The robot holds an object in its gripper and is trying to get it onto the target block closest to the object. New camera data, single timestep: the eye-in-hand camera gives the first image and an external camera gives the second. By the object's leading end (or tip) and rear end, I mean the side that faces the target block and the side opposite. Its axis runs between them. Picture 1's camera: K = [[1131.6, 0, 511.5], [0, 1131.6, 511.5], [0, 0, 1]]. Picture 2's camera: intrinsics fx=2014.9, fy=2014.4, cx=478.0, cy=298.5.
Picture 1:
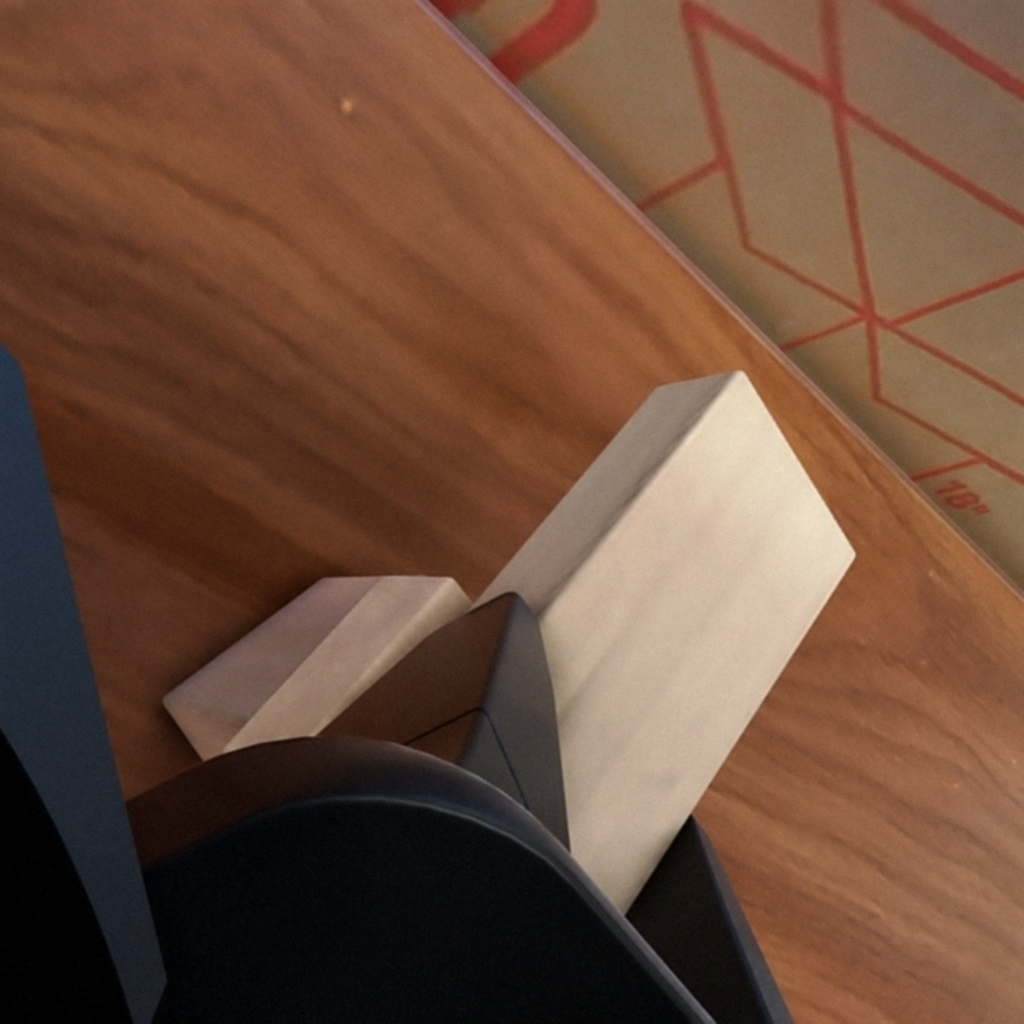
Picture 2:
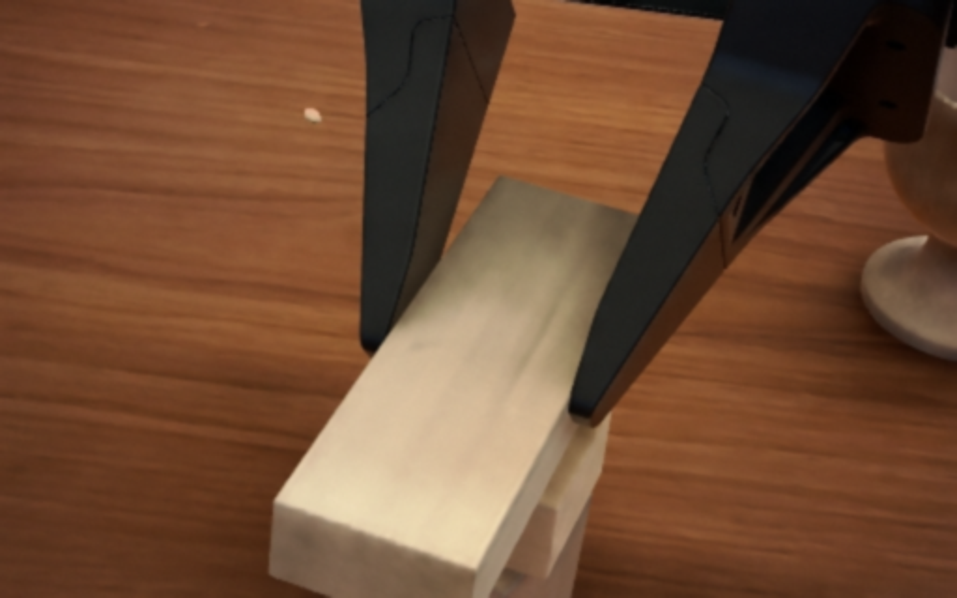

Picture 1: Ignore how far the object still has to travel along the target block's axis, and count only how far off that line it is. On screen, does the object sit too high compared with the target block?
Yes
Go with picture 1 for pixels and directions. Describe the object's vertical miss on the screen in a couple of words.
Too far up
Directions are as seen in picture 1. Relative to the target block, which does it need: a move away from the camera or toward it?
toward
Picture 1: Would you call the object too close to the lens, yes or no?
No
